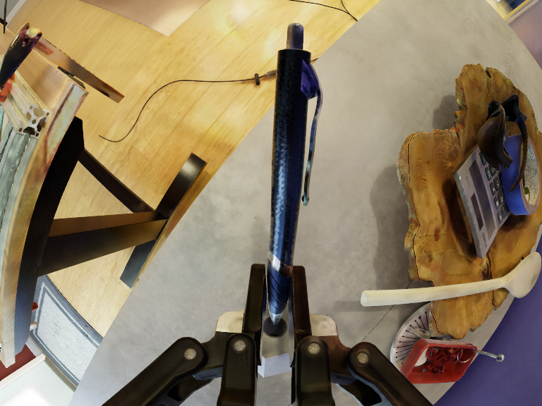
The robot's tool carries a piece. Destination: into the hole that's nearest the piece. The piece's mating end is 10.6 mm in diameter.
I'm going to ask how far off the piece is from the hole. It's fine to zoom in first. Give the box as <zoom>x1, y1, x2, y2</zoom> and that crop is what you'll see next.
<zoom>220, 260, 320, 360</zoom>
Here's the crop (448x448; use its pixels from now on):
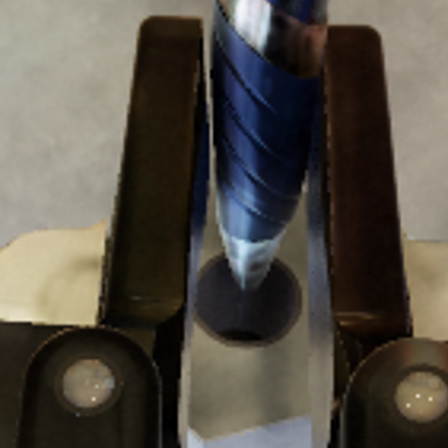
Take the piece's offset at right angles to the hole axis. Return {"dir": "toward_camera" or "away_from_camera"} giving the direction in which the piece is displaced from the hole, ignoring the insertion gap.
{"dir": "away_from_camera"}
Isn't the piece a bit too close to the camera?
No
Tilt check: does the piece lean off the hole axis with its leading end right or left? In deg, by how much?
1° right
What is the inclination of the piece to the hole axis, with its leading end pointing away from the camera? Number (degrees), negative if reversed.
-7
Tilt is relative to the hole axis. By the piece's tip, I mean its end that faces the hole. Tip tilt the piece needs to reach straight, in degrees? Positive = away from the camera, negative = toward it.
+7°
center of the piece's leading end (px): [248, 282]
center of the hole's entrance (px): [245, 297]
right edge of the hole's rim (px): [296, 303]
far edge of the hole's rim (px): [250, 255]
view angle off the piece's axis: 35°
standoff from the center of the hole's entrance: 2 mm
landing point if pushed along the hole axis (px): [247, 287]
